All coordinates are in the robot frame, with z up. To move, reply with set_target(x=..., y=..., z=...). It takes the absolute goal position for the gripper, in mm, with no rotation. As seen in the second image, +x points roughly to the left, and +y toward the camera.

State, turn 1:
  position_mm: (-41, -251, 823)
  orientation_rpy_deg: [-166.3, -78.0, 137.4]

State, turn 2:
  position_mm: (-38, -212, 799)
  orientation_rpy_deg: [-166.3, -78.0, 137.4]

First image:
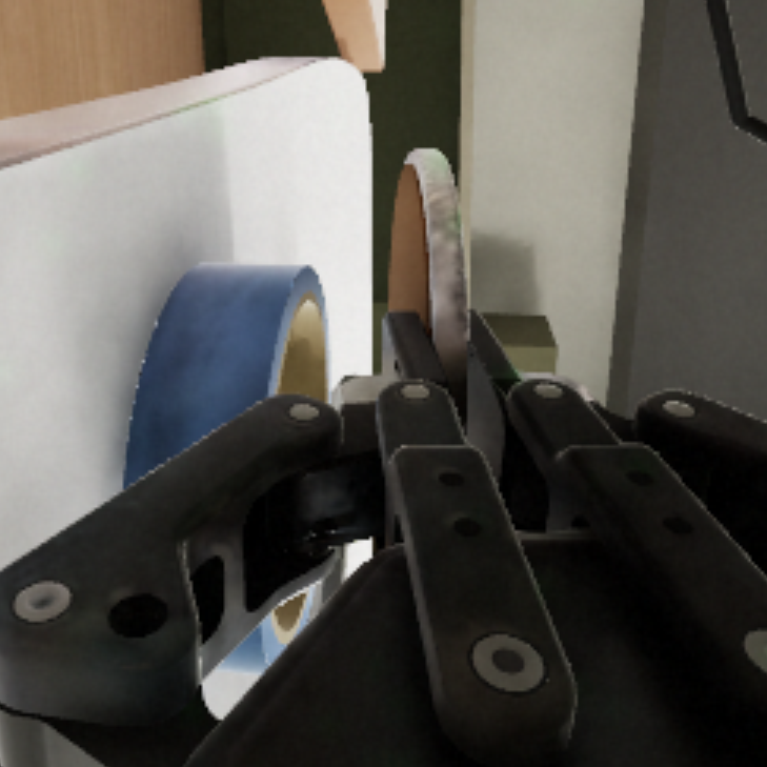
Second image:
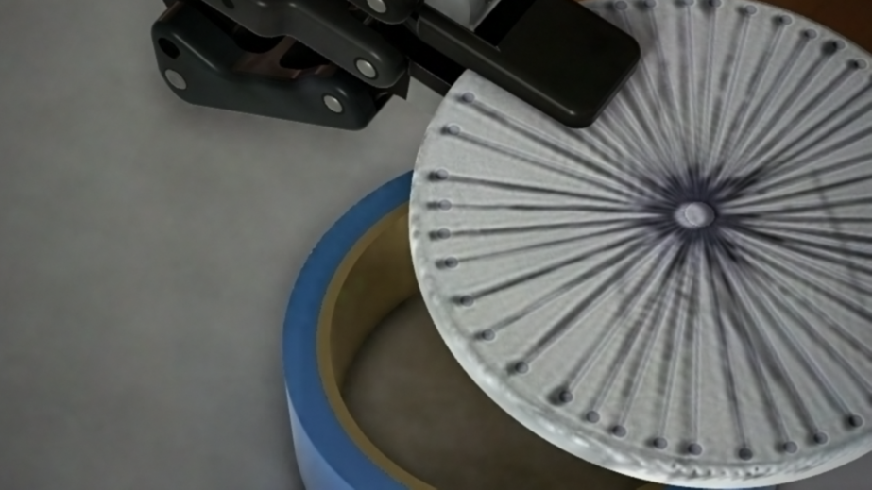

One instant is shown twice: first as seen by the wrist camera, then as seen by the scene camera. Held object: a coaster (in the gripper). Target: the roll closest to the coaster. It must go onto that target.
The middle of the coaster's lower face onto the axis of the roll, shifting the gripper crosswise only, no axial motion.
set_target(x=-10, y=-205, z=799)
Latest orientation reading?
[-166.3, -78.0, 137.4]
